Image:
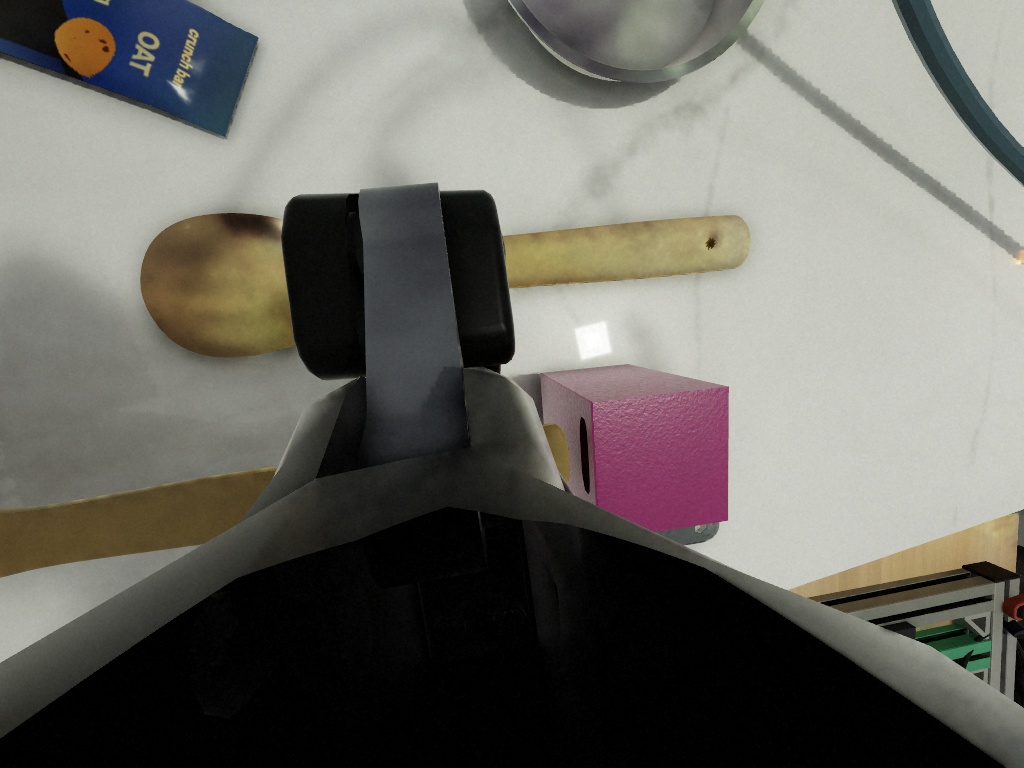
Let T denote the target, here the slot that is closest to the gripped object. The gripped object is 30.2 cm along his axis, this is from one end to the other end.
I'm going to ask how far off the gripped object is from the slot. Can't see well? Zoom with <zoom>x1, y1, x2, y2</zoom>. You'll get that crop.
<zoom>480, 380, 620, 520</zoom>
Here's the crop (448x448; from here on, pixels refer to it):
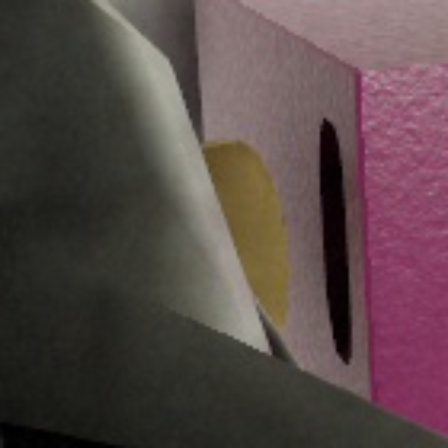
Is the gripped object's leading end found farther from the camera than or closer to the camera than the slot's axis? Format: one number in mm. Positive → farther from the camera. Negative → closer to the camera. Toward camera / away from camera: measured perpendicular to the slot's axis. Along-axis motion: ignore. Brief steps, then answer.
Leading end at (282, 242), slot at (334, 241)
Gap along the axis ≈ 5.0 mm
Pushed straight in, it lands at (325, 236)
Its miss has a component of 8.2 px farther from the camera
Scale that way ≈ 2.48 px/mm
Offset = 8.2 / 2.48 = 3.3 mm
Answer: 3.3
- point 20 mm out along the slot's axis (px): (157, 264)
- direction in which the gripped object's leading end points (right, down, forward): [0.99, -0.13, 0.09]
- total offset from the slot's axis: 3.4 mm
